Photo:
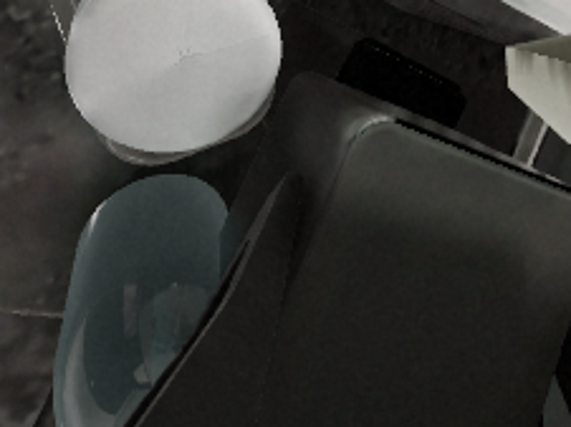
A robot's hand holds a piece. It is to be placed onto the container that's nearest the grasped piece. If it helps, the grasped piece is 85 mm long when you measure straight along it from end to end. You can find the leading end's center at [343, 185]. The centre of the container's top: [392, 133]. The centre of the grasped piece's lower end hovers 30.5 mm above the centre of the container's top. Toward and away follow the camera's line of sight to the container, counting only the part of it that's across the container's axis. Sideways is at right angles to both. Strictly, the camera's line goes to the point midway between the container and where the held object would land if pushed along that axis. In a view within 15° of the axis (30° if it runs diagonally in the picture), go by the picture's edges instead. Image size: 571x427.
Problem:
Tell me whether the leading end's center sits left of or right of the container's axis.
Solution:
left

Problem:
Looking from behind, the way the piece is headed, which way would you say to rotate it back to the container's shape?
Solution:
Clockwise.

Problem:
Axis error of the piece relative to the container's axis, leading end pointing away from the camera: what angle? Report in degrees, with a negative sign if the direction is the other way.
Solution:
11

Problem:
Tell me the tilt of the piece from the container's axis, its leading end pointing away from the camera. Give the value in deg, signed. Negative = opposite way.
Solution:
11
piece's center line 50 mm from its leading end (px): [389, 242]
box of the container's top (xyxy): [301, 44, 469, 214]
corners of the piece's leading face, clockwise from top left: [297, 64], [452, 128], [387, 300], [209, 254]
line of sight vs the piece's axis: 23 degrees
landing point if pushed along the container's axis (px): [317, 152]
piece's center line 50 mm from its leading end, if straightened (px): [406, 266]
